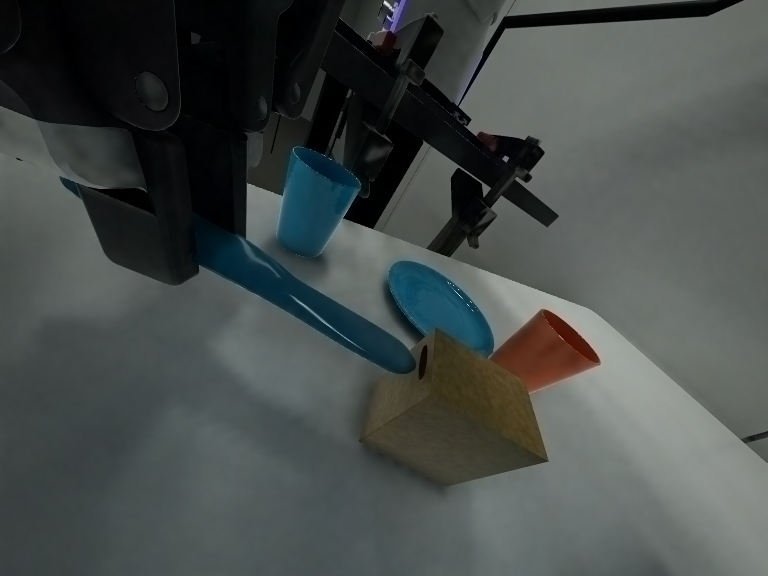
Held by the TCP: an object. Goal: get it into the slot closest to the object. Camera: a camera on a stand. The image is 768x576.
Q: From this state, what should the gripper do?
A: Move the object 3 mm toward the top of the picture and 1 mm to the far side. Then guide it straight in.
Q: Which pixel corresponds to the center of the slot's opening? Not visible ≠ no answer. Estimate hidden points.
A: [423, 361]
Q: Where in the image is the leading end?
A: [414, 366]
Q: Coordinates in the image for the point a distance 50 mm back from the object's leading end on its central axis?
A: [274, 284]
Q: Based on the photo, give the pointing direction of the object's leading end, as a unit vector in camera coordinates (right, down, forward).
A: [0.84, 0.52, 0.11]
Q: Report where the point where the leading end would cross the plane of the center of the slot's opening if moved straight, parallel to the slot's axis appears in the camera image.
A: [420, 369]
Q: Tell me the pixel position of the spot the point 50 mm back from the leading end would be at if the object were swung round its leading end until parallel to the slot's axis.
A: [274, 285]
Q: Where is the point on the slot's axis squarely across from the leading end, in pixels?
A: [417, 357]
